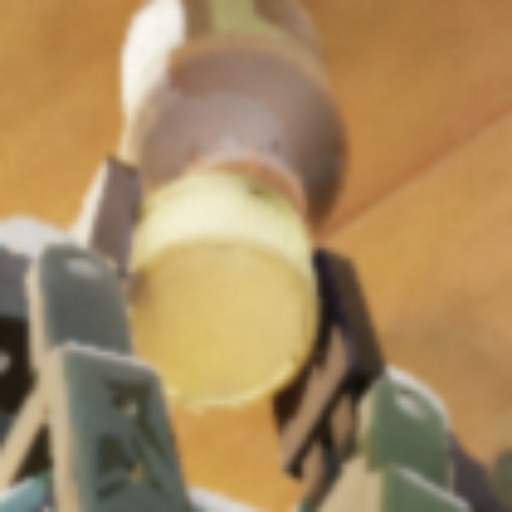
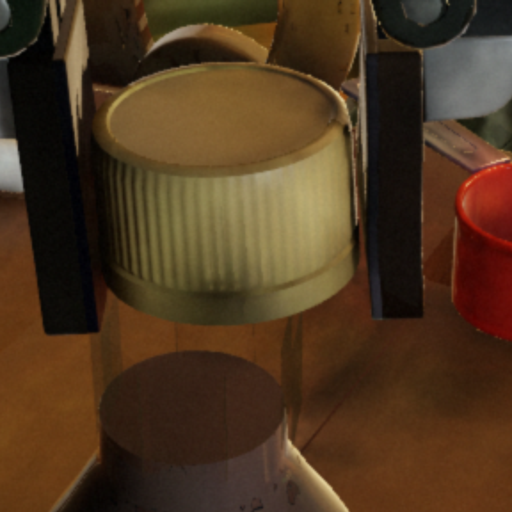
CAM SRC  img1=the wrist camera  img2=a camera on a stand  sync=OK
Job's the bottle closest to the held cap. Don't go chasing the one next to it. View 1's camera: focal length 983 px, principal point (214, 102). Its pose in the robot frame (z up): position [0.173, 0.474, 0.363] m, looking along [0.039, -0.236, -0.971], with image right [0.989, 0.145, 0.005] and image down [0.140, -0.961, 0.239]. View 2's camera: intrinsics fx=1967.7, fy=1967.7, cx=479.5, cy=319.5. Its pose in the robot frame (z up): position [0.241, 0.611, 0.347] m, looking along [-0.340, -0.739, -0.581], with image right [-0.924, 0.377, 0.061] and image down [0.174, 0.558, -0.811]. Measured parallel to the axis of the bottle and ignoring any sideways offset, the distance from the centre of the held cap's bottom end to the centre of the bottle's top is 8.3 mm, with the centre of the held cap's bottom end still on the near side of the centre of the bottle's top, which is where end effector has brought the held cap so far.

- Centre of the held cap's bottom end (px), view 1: (214, 261)
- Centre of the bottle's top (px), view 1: (241, 244)
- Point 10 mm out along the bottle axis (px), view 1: (243, 266)
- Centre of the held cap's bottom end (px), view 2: (231, 256)
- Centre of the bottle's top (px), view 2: (196, 318)
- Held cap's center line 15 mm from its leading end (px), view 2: (224, 152)
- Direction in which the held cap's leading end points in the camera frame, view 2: [-0.01, 0.85, 0.53]
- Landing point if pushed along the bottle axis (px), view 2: (232, 309)
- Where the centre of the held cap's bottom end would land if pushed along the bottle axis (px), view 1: (214, 243)

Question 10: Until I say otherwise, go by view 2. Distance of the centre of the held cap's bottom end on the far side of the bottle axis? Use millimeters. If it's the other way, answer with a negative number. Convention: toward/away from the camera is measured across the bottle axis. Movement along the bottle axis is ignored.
1.7

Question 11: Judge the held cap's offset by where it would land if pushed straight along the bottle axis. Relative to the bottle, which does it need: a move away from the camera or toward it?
toward

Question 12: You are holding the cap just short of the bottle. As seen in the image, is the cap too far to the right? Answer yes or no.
Yes

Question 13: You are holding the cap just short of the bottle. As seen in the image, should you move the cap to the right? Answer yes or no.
No

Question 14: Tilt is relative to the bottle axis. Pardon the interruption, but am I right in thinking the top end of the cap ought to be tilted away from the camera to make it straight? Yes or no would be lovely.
No

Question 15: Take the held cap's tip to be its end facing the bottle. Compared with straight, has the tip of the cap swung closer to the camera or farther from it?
closer

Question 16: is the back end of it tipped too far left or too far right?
left

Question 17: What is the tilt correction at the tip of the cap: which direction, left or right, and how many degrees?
Left, 2.7°

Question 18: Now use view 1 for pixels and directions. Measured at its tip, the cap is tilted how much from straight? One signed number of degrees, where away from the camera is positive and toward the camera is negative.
-4.6°
